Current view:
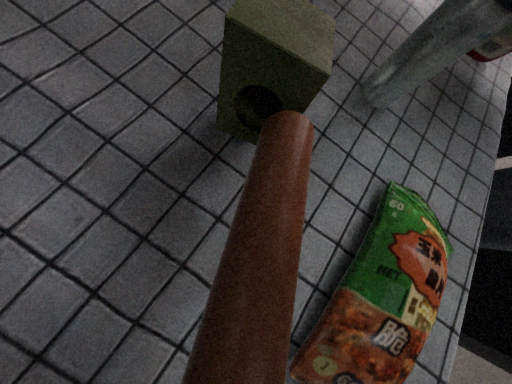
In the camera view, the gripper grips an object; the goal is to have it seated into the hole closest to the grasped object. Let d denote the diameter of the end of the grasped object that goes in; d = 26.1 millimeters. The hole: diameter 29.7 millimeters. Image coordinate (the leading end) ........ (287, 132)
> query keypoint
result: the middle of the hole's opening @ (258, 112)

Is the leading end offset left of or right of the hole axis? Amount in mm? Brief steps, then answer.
Leading end at (287, 132), hole at (258, 112)
Gap along the axis ≈ 15.5 mm
Pushed straight in, it lands at (291, 112)
Its miss has a component of 32.5 px right
Scale that way ≈ 1.77 px/mm
Offset = 32.5 / 1.77 = 18.4 mm
=> right, 18.4 mm

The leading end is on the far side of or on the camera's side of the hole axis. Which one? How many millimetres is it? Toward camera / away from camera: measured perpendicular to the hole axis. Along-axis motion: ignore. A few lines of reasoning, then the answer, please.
Leading end at (287, 132), hole at (258, 112)
Gap along the axis ≈ 15.5 mm
Pushed straight in, it lands at (291, 112)
Its miss has a component of 10.0 px towards the camera
Scale that way ≈ 1.58 px/mm
Offset = 10.0 / 1.58 = 6.3 mm
=> camera's side, 6.3 mm

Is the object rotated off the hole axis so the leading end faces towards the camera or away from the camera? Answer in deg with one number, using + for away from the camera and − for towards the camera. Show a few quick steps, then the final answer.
If it were straight, the object would be seen about 43° from end-on
It's seen about 43° from end-on
Its tail end leans 43 - 43 = 0°
=> 0

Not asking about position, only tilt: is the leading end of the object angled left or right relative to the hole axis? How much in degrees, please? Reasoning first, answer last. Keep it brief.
Leading end at (287, 132)
50 mm back along its center line: (265, 229)
If it were straight, that would be at (265, 228)
The difference has a component of 0.7 px right
At about 2.66 px/mm, that's 0.7 / 2.66 = 0.3 mm
Its tail end leans asin(0.3 / 50) = 0° that way
=> 0 deg

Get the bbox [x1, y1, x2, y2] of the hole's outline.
[233, 84, 283, 132]

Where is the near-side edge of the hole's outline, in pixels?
(262, 86)

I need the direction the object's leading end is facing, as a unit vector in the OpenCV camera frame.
[0.24, -0.88, 0.41]

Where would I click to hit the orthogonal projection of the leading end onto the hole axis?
(251, 131)

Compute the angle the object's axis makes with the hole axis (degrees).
0 deg
